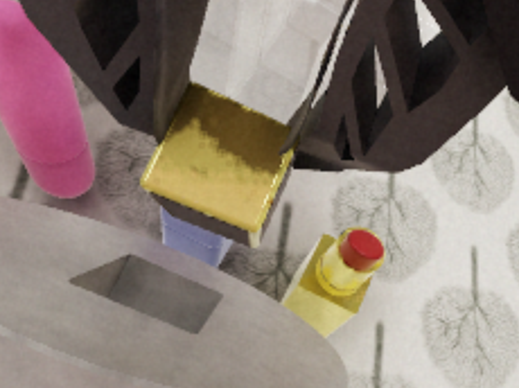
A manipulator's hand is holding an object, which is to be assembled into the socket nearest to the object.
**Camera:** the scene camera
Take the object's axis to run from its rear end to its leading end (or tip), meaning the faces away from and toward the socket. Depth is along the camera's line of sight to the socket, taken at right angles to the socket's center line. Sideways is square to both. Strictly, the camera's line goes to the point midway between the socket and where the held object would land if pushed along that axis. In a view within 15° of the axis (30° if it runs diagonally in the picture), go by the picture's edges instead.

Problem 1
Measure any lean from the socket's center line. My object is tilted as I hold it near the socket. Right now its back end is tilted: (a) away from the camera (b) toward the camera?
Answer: a
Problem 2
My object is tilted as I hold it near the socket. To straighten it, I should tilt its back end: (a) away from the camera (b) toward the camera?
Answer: b
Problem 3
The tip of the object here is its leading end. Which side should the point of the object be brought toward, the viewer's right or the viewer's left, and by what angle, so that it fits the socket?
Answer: The viewer's left, 2.3°
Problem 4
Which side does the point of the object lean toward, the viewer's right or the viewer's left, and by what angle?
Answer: The viewer's right, 2.3°
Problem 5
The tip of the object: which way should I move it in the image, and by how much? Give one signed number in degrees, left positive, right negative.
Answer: 2.3°
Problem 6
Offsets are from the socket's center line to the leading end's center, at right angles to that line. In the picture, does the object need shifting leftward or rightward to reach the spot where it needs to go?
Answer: It needs shifting leftward.
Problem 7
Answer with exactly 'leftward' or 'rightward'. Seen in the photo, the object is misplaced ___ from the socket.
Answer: rightward
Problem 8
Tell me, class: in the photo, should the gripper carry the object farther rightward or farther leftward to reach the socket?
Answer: It should carry it farther leftward.
